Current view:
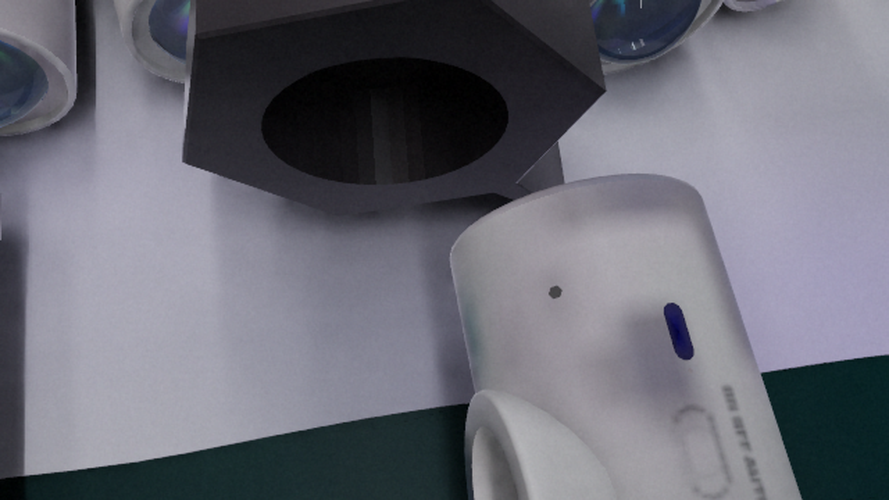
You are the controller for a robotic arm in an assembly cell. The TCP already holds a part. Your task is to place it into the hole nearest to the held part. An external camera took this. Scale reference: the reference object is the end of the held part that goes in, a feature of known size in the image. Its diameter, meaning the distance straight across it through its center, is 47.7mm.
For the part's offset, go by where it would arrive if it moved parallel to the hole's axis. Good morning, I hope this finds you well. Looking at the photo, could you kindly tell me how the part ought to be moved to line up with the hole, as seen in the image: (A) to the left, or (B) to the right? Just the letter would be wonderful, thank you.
A
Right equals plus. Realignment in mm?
-33.5 mm
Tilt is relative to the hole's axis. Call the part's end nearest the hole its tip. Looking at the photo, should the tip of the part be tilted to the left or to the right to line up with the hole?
To the right.
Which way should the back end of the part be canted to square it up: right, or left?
It should be canted left.
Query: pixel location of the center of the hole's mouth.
(386, 130)
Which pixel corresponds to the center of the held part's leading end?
(572, 230)
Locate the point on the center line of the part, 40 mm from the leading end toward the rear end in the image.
(627, 443)
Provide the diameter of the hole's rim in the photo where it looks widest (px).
247 px
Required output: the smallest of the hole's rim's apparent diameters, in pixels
126 px
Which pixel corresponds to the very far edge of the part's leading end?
(565, 270)
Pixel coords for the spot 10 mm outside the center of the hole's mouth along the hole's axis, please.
(390, 175)
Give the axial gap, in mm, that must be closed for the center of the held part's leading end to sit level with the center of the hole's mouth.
24.8 mm
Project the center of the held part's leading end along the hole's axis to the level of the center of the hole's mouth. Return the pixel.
(554, 116)
